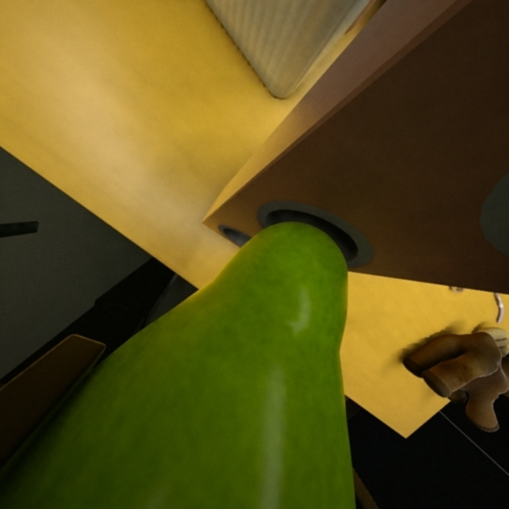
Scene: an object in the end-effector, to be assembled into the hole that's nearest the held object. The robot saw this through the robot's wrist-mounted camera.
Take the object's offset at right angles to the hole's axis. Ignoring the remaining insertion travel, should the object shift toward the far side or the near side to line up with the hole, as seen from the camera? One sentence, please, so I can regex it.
It should shift toward the far side.

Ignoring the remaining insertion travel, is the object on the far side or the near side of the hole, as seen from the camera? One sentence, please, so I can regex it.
It is on the near side.

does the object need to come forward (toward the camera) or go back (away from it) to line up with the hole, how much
back, 13.4 mm
